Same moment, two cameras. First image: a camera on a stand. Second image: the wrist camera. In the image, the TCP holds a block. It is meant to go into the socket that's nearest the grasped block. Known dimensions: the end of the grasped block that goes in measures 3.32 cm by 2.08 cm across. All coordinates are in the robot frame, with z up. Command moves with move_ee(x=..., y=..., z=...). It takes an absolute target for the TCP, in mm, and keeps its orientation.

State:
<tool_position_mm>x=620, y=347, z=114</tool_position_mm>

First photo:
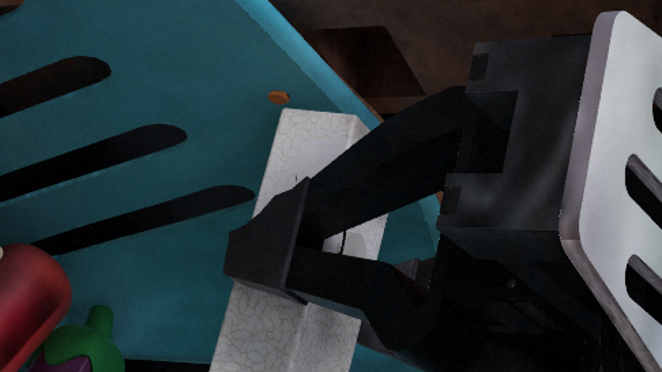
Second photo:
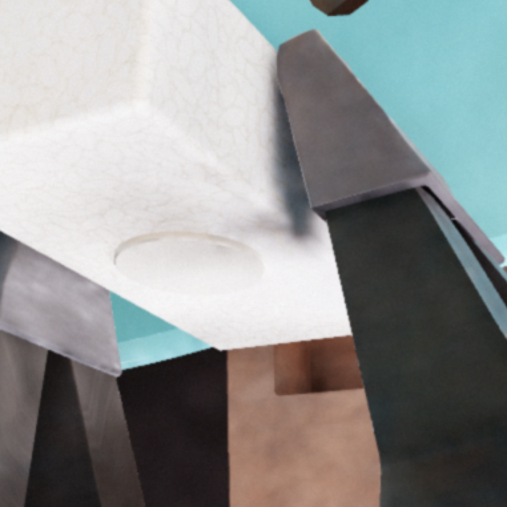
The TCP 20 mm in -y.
move_ee(x=620, y=327, z=114)
